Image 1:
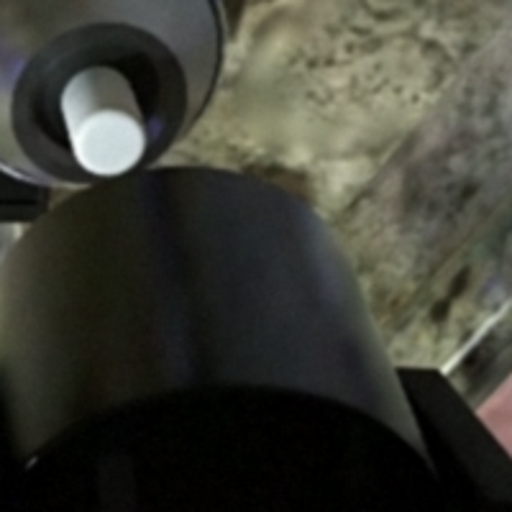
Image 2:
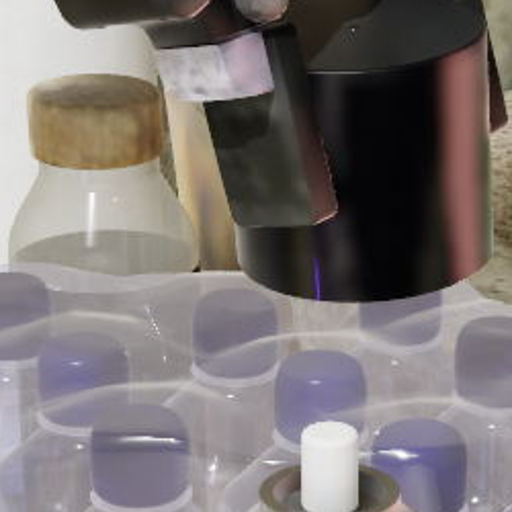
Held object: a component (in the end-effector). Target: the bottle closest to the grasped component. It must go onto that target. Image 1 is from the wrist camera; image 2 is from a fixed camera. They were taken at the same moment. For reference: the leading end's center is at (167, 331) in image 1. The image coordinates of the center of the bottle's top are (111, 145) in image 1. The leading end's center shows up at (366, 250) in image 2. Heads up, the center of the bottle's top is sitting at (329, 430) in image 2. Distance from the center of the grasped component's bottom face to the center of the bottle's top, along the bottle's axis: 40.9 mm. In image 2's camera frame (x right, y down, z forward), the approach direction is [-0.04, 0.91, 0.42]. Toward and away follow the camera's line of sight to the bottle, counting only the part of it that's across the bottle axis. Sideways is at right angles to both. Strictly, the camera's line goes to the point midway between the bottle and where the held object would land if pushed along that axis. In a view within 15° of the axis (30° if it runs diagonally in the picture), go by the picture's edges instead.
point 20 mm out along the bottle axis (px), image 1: (131, 208)
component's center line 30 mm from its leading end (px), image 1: (192, 474)
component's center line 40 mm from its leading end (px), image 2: (354, 59)
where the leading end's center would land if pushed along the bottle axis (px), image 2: (365, 435)
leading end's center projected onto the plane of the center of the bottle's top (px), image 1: (122, 186)
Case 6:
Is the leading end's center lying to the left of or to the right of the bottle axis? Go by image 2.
right
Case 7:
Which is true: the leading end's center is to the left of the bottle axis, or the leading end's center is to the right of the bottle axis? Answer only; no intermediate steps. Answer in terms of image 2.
right
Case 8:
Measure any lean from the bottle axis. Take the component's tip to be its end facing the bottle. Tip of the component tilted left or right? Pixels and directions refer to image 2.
Right
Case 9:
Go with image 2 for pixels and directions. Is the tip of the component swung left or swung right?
It's swung right.
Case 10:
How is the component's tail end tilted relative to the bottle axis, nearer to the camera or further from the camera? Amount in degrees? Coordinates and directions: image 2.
nearer, 4 degrees
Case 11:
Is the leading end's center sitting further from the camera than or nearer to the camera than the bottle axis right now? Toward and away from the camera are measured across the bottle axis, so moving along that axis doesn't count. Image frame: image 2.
nearer
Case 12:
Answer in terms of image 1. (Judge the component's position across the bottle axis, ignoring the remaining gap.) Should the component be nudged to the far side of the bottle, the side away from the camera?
No
